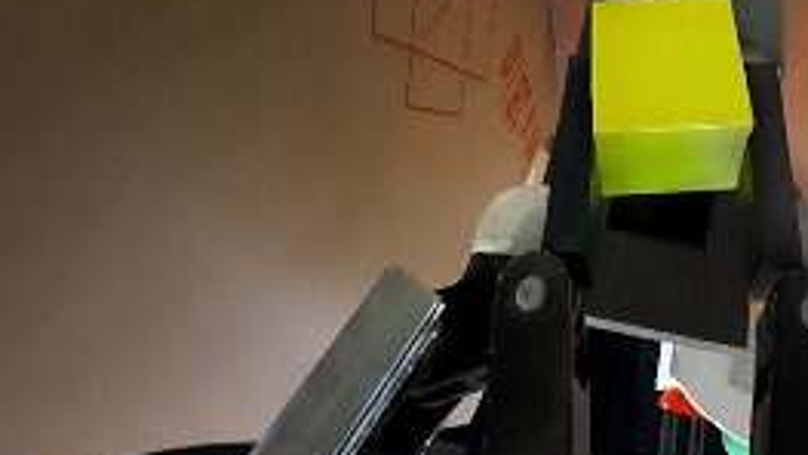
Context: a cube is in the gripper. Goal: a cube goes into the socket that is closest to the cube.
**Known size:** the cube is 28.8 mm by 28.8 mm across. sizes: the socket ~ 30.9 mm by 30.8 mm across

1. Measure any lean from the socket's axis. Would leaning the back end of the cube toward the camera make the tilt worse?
No
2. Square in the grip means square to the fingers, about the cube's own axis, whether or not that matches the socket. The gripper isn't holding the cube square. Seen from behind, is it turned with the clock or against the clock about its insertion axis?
It's turned against the clock.
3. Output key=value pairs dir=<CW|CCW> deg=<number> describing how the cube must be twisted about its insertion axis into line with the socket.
dir=CW deg=13.1
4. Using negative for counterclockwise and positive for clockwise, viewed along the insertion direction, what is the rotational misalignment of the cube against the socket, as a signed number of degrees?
-13.1°
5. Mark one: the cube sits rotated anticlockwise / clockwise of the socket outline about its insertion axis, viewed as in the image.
anticlockwise
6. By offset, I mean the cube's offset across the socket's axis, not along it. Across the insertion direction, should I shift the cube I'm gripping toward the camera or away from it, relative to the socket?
I should shift it away from the camera.
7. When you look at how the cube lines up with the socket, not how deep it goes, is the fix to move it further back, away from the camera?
Yes
